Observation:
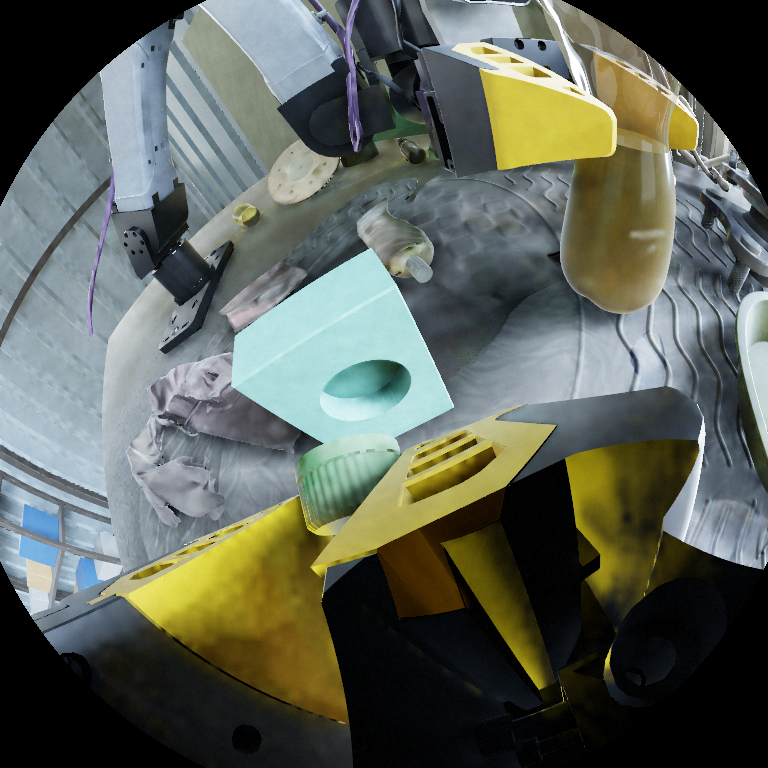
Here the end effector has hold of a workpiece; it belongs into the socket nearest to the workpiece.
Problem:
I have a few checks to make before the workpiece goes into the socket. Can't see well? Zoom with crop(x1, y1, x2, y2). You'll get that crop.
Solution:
crop(170, 240, 500, 570)
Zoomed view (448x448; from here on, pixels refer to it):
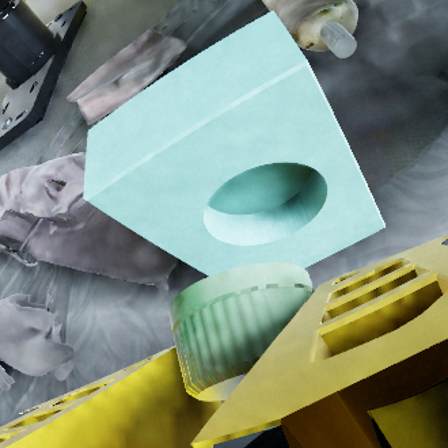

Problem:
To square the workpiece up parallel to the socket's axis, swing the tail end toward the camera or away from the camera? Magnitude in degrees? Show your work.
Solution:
If it were straight, the workpiece would be seen about 66° from end-on
It's seen about 68° from end-on
Its tail end leans 68 - 66 = 2° away from the camera, so its leading end points toward the camera
Answer: Toward, 2°

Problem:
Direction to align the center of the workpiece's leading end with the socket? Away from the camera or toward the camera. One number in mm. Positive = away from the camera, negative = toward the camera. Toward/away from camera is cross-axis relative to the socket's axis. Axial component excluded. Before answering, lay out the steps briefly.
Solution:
Leading end at [240, 299], socket at [267, 208]
Gap along the axis ≈ 22.0 mm
Pushed straight in, it lands at [217, 213]
Its miss has a component of 9.4 px toward the camera
Scale that way ≈ 2.58 px/mm
Offset = 9.4 / 2.58 = 3.6 mm
Answer: 3.6

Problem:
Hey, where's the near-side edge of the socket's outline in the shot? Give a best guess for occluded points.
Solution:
[258, 166]

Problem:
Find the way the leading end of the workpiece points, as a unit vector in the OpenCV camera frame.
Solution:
[-0.32, -0.77, 0.55]

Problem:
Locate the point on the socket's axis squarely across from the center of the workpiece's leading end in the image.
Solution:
[295, 290]
